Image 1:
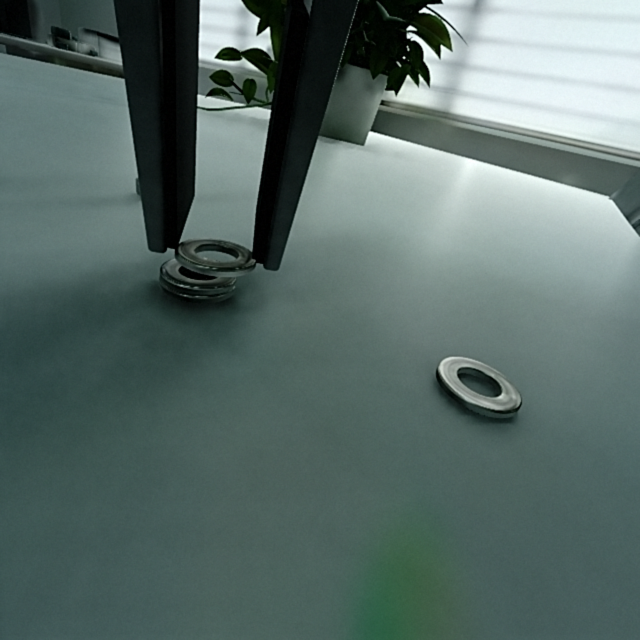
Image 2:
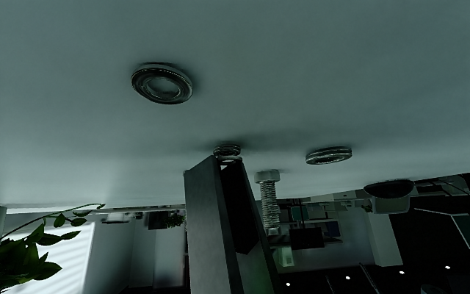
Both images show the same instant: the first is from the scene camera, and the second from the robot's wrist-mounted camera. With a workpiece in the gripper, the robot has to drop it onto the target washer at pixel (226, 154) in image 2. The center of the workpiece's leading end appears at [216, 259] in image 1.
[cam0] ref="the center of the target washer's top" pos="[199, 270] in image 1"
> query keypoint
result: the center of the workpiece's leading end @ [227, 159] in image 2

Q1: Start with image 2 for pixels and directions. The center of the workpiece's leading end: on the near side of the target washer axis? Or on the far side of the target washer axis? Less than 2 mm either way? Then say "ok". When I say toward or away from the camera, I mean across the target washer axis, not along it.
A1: Near side
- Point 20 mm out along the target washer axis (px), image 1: [204, 195]
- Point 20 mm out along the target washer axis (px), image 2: [228, 182]
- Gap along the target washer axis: 5.8 mm
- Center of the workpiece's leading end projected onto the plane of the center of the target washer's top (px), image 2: [227, 151]
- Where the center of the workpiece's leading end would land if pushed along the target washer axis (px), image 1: [214, 280]
